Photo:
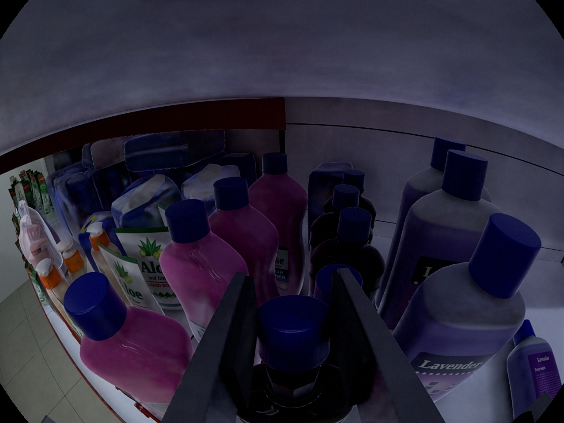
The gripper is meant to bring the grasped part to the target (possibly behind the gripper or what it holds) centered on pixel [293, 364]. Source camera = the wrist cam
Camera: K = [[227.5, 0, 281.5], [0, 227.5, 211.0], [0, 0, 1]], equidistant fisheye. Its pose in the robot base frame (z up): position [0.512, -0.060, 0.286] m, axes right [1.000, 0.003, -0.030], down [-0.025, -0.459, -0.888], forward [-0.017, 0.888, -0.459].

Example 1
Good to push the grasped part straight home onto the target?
Not yet. Tilt the grasped part's top 21 degrees toward the camera, pivoting on its bottom. Shift the grasped part 4.2 mm toward the camera. Then slide it straight on.

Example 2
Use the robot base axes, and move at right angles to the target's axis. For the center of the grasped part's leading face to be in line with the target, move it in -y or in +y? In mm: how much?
-y, 4.2 mm

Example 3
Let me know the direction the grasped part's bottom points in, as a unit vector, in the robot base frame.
[0.01, -0.36, -0.93]

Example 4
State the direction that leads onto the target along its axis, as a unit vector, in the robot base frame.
[0.00, 0.00, -1.00]

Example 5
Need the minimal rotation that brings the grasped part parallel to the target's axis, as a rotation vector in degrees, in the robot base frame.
[21, 1, 0]
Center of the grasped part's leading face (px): [293, 348]
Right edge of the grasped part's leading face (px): [329, 346]
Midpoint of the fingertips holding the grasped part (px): [292, 299]
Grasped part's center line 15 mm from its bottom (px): [293, 318]
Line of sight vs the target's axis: 24 degrees
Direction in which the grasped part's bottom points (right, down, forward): [0.04, 0.99, 0.10]
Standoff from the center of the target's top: 7.6 mm
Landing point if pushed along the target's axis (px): [293, 356]
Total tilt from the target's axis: 21 degrees
